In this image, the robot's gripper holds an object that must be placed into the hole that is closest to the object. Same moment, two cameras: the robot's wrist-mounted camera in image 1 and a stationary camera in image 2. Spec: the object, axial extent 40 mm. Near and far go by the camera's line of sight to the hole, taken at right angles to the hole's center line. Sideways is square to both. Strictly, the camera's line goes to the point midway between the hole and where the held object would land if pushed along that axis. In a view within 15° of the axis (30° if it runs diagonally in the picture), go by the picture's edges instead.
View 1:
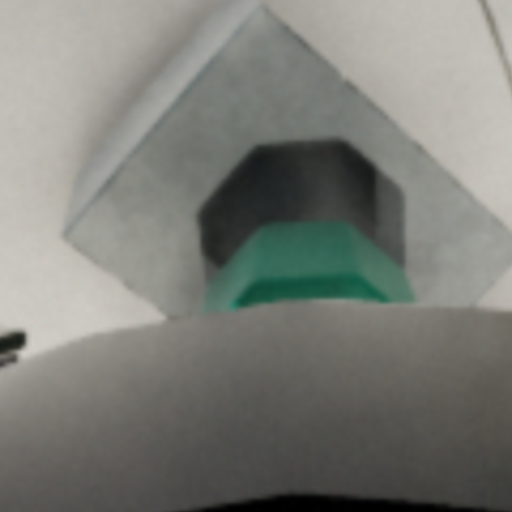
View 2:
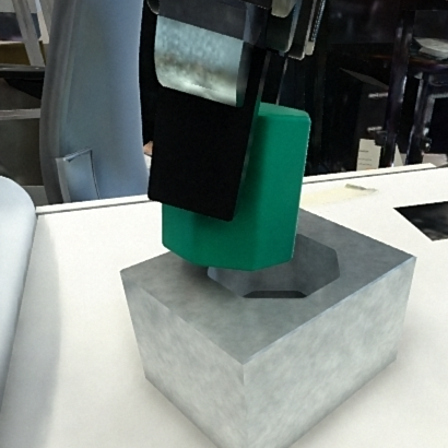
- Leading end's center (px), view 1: (308, 317)
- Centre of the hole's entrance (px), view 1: (304, 242)
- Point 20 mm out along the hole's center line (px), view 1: (322, 279)
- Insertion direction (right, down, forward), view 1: [-0.11, -0.38, 0.92]
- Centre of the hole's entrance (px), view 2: (274, 262)
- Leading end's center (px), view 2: (229, 245)
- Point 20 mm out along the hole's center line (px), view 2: (273, 202)
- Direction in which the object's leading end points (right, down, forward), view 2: [-0.13, 0.88, 0.47]
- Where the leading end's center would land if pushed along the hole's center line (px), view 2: (230, 260)
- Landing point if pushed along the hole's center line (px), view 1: (304, 307)

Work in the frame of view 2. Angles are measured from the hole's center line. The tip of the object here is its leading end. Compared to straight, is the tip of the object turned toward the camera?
Yes

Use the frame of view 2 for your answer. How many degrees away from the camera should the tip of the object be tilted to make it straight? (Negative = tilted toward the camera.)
7°

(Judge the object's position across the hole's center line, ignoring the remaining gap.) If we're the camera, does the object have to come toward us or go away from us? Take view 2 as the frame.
toward us

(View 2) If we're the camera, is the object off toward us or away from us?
away from us

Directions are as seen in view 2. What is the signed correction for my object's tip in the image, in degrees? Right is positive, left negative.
7°

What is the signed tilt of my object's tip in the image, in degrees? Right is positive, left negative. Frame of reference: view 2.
-7°
